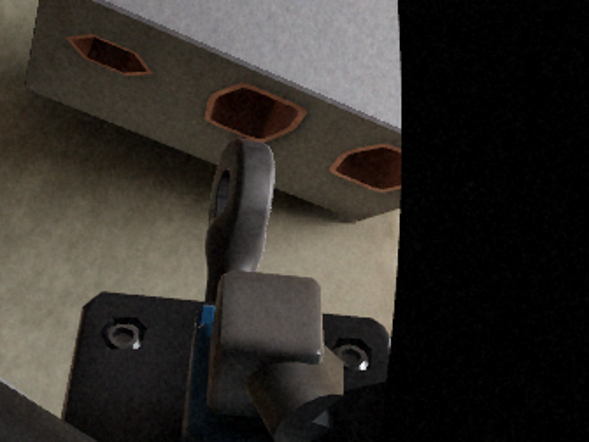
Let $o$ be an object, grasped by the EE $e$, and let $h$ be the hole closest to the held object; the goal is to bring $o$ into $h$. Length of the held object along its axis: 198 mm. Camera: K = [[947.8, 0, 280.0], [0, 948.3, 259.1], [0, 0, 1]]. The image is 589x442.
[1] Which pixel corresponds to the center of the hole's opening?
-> (250, 114)

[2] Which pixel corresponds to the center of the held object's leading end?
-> (247, 140)

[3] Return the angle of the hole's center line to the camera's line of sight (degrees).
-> 72.3°

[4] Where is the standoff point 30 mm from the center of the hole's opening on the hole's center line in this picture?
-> (194, 279)

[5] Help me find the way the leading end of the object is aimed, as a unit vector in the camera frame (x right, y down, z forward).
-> [0.10, -0.99, 0.09]

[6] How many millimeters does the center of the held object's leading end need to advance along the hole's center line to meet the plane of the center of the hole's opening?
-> 6.9 mm

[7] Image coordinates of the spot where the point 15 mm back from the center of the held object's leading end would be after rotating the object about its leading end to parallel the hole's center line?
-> (218, 227)

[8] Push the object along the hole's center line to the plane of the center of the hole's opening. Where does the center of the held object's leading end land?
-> (260, 101)

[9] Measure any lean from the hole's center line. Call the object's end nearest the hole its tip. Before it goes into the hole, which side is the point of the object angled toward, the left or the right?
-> It's angled toward the left.

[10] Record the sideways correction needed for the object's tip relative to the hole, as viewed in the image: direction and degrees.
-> Right, 12.5°

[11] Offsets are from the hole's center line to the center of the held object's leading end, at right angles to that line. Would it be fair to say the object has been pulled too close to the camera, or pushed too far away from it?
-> pulled

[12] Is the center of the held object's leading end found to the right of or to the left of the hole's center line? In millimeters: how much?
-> Right, 0.9 mm

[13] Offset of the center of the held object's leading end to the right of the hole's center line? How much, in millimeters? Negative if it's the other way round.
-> 0.9

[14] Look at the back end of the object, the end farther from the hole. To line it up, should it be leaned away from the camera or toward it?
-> Toward it
